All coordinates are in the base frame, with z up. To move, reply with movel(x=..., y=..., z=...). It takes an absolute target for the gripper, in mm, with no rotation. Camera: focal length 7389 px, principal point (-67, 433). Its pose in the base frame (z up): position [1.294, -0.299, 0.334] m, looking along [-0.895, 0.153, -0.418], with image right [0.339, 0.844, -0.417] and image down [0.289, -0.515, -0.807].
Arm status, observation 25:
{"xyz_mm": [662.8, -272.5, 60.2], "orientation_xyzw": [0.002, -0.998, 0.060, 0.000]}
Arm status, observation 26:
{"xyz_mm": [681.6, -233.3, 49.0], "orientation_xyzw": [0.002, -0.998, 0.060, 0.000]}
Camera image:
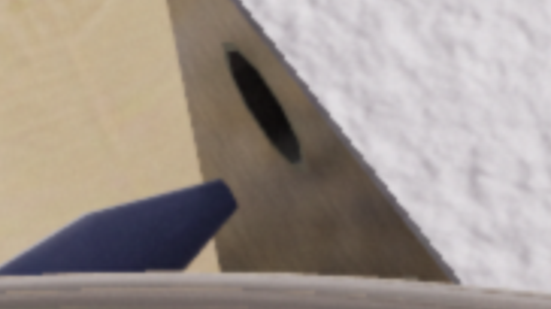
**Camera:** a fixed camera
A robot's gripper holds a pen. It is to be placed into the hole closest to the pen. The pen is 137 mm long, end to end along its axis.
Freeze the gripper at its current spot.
movel(x=681.6, y=-233.3, z=49.0)
